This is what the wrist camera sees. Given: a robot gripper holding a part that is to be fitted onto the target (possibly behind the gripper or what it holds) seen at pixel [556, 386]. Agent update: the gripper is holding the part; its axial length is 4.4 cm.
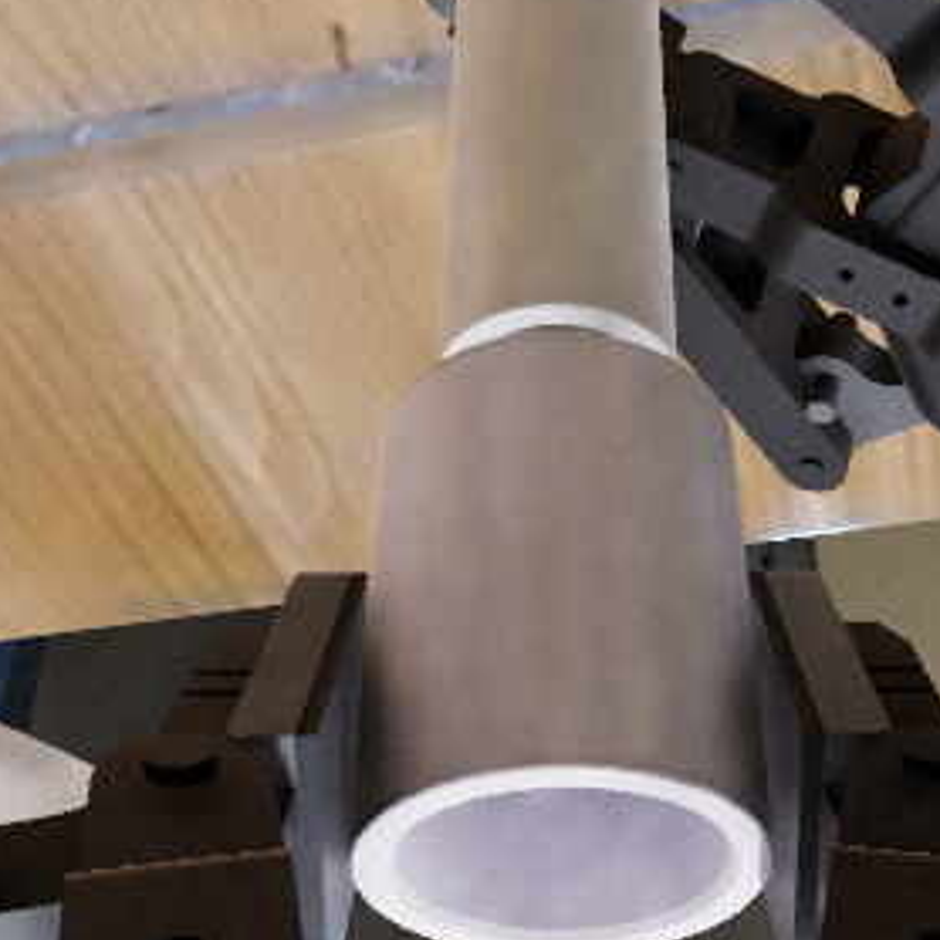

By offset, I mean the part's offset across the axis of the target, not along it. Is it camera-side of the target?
Yes.
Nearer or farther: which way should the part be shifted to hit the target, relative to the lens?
Farther
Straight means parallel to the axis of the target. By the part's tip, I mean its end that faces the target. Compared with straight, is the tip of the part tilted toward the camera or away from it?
The tip is tilted 3.5° away from the camera.
